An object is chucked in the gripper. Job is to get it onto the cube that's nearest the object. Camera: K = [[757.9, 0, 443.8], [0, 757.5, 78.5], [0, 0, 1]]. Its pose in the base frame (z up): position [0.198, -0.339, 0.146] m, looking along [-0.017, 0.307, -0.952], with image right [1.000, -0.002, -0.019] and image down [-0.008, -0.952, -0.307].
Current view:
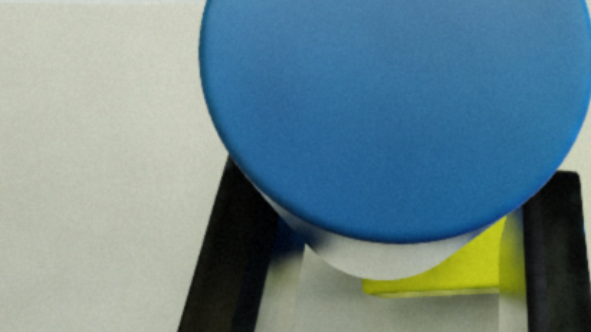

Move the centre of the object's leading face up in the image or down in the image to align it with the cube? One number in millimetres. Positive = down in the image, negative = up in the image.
2

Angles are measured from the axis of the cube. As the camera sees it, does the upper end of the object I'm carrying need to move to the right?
No

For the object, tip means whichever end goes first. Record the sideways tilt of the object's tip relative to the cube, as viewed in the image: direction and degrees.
Left, 7°

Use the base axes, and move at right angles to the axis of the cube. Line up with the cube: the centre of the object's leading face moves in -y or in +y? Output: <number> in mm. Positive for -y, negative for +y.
2

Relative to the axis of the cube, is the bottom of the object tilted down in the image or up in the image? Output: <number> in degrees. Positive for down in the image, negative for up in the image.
-1

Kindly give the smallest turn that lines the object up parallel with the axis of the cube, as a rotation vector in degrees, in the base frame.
[-1, -7, 0]

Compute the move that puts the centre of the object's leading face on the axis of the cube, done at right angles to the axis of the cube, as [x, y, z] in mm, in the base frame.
[9.5, -2.2, 0.0]

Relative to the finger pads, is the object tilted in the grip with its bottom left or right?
Left

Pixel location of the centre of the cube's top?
(449, 196)

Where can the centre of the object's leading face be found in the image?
(385, 177)

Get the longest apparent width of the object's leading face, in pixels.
200 px

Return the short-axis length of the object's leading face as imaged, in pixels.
196 px

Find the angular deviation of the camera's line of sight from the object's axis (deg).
10°

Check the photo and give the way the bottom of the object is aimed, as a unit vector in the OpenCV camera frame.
[-0.10, 0.29, 0.95]

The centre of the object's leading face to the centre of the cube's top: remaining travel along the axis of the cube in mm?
Can't tell exactly when looking along the axis: about 0 to 12 mm. A side view would settle it.

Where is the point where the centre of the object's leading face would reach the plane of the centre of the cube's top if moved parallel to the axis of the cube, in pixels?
(388, 183)

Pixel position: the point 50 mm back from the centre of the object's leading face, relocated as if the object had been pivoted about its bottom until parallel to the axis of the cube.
(333, 73)
